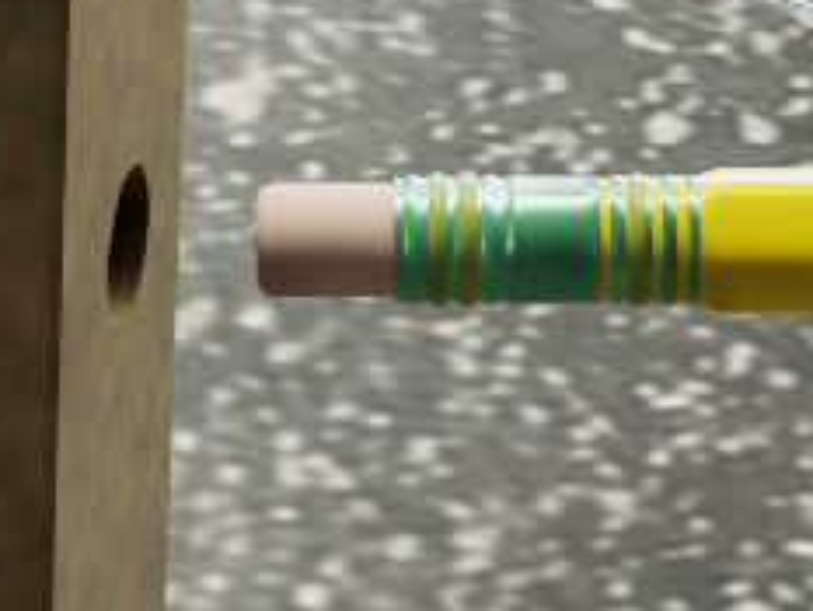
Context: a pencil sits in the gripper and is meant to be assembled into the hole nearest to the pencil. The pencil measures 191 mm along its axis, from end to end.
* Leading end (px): (257, 240)
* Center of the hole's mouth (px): (128, 244)
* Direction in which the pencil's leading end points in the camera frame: [-0.99, 0.01, 0.14]
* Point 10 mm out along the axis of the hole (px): (303, 267)
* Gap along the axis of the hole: 0.79 cm
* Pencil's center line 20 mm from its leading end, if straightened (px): (620, 288)
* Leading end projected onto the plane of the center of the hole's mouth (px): (117, 222)
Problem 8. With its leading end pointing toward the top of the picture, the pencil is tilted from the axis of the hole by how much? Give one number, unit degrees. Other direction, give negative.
-7
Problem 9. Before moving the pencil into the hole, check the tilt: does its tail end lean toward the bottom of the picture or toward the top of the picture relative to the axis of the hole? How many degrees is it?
Up, 7 deg
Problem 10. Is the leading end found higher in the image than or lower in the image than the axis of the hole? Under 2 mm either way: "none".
none
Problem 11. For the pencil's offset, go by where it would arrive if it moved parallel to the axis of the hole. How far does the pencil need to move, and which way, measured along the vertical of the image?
1.1 mm toward the bottom
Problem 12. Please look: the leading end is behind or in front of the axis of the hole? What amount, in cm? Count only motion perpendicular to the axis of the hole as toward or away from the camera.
In front, 0.33 cm
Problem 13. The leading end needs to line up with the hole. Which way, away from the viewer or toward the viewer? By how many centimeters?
Away, 0.33 cm
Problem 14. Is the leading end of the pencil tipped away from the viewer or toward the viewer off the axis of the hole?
Toward
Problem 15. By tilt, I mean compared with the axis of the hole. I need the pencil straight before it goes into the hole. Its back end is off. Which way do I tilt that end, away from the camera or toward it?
Toward the camera.
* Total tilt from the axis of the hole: 12 deg
